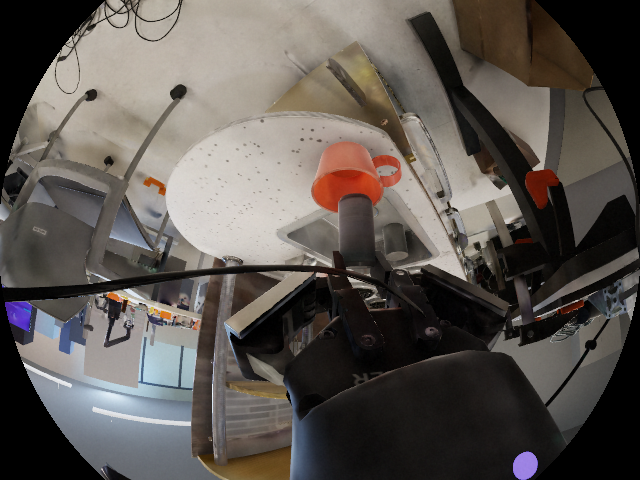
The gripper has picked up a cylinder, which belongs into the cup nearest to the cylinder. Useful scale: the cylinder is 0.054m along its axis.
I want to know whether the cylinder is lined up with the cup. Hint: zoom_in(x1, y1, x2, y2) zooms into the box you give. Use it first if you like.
zoom_in(250, 160, 430, 340)
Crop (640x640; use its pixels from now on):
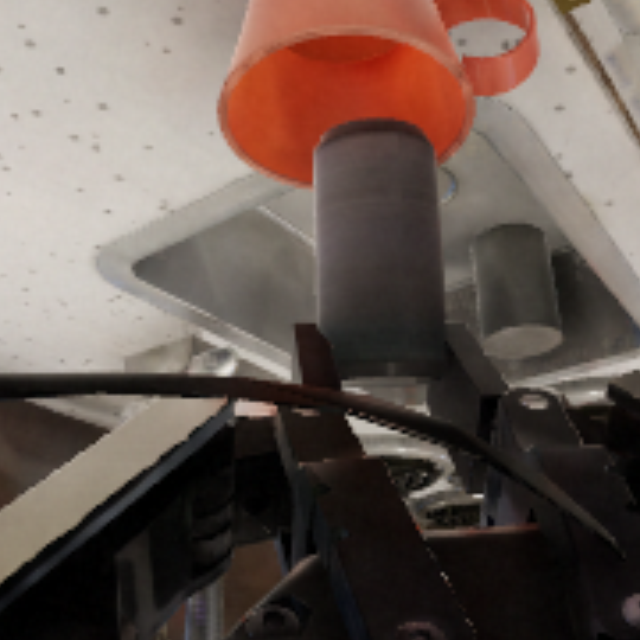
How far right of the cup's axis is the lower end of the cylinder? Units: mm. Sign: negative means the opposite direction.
5.6
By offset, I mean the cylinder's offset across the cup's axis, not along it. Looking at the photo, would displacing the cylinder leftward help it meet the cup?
Yes
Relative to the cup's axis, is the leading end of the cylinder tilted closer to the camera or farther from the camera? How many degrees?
closer, 15 degrees
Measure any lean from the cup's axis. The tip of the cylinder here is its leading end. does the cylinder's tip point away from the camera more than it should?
no
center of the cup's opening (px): (346, 121)
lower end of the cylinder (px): (373, 139)
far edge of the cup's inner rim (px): (352, 189)
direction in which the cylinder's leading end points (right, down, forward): [0.00, -0.98, 0.22]
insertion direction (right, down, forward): [0.03, -0.89, 0.46]
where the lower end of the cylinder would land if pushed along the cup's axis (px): (372, 126)
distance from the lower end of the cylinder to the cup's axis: 6.1 mm
